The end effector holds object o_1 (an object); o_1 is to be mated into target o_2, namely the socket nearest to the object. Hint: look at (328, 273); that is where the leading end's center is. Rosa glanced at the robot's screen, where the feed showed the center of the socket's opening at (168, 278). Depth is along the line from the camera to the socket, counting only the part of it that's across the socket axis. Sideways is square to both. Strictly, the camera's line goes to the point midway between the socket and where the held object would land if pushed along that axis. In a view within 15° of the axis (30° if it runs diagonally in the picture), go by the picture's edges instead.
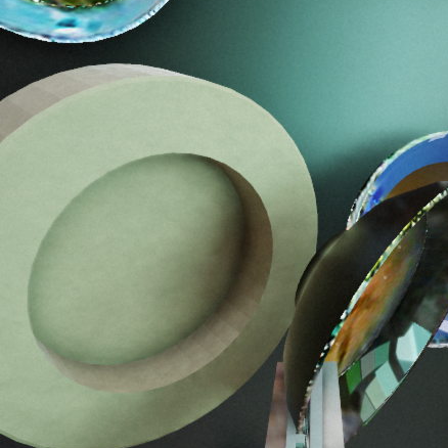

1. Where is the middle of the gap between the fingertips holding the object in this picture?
(307, 379)
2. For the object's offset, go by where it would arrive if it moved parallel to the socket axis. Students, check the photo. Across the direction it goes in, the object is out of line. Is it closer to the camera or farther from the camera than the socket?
Farther
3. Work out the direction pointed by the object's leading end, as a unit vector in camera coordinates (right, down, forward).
[-0.76, -0.46, 0.45]
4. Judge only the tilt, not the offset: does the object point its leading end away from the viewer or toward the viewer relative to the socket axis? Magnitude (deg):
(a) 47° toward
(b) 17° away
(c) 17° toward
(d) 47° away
c
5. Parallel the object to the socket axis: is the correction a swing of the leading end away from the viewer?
Yes
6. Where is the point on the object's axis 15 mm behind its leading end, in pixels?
(368, 300)
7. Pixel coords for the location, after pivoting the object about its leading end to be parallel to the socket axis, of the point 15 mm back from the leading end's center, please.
(363, 294)
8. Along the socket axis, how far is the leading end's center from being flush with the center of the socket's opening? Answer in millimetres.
25 mm
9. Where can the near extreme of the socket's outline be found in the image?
(58, 214)
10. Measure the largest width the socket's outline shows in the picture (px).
268
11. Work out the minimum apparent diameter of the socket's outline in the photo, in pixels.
213
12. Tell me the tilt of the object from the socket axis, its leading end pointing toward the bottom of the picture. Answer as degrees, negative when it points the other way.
-1
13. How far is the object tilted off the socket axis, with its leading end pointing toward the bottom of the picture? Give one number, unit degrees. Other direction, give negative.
-1
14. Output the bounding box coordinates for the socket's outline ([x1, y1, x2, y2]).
[27, 153, 272, 392]
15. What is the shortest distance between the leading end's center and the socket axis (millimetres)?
38
